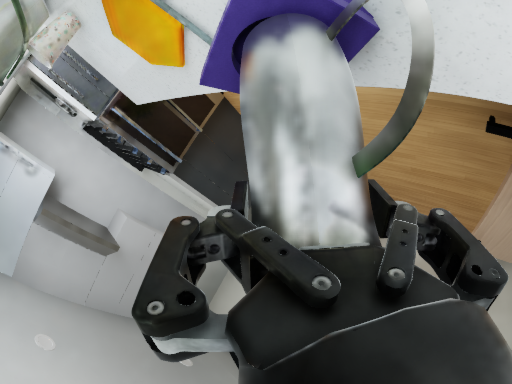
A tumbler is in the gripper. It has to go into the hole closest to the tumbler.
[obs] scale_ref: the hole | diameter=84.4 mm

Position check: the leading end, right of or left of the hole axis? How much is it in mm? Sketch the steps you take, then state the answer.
Leading end at (290, 51), hole at (280, 56)
Gap along the axis ≈ 1.9 mm
Pushed straight in, it lands at (290, 49)
Its miss has a component of 10.6 px right
Scale that way ≈ 1.17 px/mm
Offset = 10.6 / 1.17 = 9.1 mm
Final answer: right, 9.1 mm
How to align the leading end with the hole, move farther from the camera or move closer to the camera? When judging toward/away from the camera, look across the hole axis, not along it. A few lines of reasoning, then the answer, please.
Leading end at (290, 51), hole at (280, 56)
Gap along the axis ≈ 1.9 mm
Pushed straight in, it lands at (290, 49)
Its miss has a component of 6.0 px closer to the camera
Scale that way ≈ 0.89 px/mm
Offset = 6.0 / 0.89 = 6.7 mm
Final answer: farther
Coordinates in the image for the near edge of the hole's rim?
(273, 16)
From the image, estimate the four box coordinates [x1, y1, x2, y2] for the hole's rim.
[231, 15, 328, 89]
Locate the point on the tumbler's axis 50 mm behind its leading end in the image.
(297, 93)
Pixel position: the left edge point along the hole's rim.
(232, 64)
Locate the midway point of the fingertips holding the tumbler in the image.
(304, 188)
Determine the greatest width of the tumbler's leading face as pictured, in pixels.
92 px
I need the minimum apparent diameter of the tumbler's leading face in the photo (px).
69 px
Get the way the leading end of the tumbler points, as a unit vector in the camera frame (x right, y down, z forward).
[-0.02, -0.94, 0.35]
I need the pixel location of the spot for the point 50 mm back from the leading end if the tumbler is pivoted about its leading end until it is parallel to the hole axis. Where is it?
(297, 92)
